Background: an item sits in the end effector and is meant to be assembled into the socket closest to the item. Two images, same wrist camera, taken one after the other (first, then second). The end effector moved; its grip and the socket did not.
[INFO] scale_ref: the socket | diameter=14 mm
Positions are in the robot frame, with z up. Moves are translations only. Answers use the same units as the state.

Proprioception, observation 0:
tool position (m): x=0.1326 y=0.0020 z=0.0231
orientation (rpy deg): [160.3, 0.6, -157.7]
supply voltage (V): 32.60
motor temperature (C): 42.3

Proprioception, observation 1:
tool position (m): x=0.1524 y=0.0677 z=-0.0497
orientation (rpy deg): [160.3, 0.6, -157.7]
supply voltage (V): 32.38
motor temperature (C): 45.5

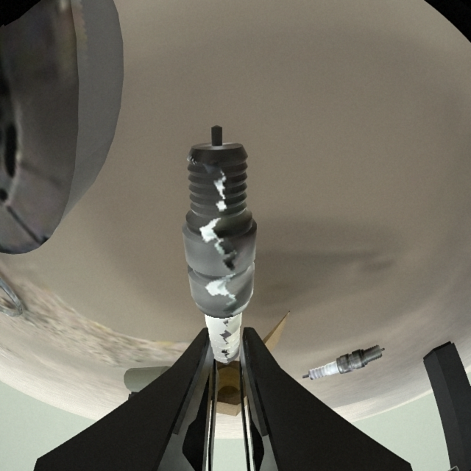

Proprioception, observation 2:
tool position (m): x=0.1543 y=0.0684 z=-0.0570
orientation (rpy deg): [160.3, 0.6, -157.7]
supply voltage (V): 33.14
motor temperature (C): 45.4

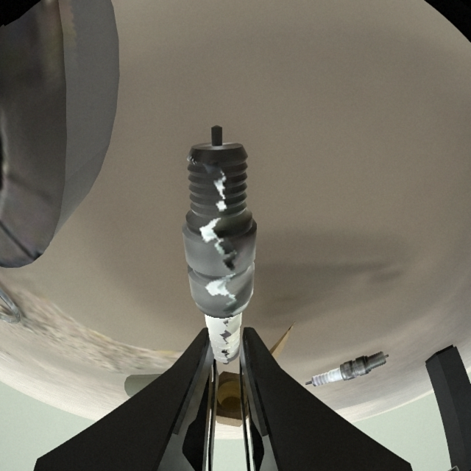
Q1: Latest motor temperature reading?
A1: 45.4 C
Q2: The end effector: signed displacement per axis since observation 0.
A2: x=0.0217 y=0.0664 z=-0.0801
